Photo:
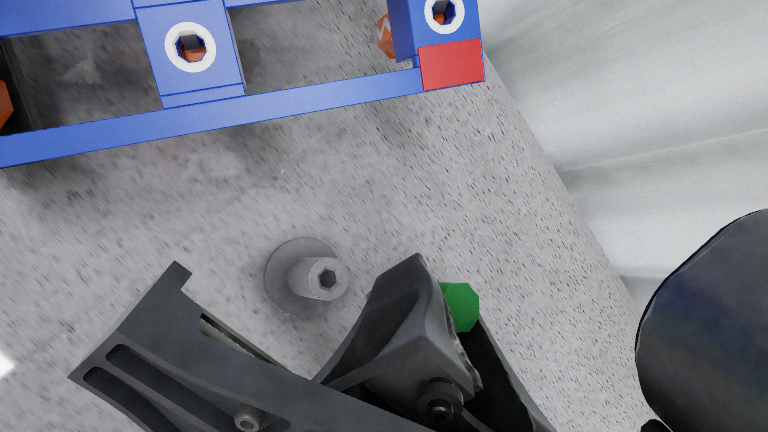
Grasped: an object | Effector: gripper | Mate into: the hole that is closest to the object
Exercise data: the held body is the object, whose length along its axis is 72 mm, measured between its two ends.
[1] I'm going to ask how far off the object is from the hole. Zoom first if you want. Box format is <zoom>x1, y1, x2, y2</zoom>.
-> <zoom>300, 230, 400, 330</zoom>
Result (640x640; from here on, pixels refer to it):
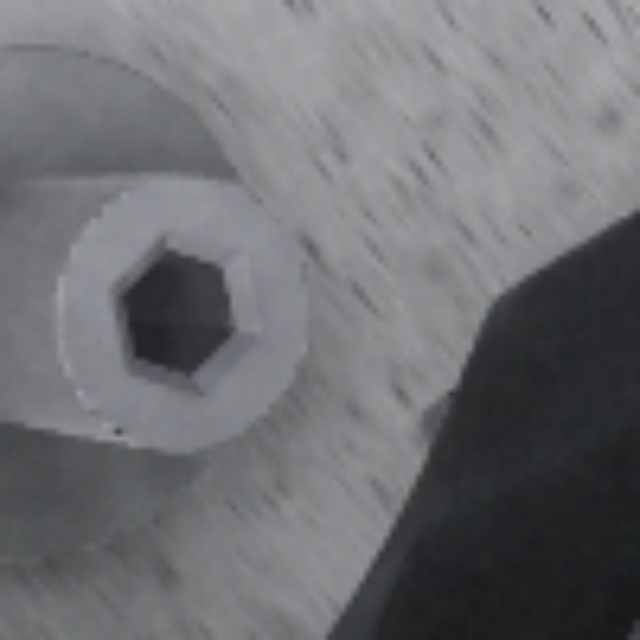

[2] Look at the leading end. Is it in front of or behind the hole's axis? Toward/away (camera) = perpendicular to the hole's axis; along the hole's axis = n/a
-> behind

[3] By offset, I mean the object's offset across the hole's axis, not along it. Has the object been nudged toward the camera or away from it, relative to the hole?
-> Away from it

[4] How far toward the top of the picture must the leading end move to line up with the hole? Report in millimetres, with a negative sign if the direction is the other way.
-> +6.3

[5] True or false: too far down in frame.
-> True

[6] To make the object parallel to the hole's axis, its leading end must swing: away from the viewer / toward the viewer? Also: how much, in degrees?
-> Unclear from this view: somewhere between 35° toward and 8° away. A closer look or another angle would help.

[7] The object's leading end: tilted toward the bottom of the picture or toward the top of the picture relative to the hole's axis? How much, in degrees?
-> Can't tell exactly from this view: somewhere between 33° up and 10° down. I'd look again from closer, or from another side.
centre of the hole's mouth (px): (186, 313)
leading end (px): (436, 425)
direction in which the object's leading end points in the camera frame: [-0.45, 0.11, 0.89]
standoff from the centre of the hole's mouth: 25.8 mm
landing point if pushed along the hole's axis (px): (285, 404)
